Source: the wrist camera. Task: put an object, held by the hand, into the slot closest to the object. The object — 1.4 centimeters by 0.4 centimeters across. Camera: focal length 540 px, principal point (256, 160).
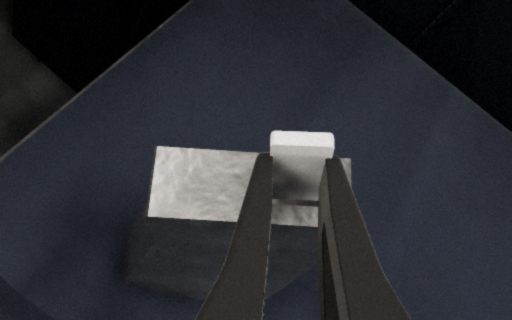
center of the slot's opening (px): (292, 189)
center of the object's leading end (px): (295, 192)
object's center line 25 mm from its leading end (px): (301, 144)
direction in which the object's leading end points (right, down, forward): [0.00, 0.48, 0.88]
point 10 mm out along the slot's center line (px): (296, 175)
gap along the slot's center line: 2.1 mm
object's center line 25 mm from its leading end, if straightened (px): (308, 154)
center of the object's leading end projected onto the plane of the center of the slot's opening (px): (294, 195)
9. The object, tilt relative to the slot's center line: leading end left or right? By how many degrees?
right, 5 deg
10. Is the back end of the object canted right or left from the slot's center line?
left
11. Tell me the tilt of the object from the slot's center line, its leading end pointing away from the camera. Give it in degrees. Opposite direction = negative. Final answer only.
-4
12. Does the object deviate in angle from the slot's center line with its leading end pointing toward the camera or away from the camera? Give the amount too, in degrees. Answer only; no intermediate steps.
toward, 4 deg
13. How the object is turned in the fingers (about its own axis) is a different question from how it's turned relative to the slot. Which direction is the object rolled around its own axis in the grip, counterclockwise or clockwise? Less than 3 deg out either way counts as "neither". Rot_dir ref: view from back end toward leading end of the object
neither
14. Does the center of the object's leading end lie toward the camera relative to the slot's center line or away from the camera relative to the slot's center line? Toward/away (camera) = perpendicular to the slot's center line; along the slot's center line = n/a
toward
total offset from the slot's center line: 1.8 mm
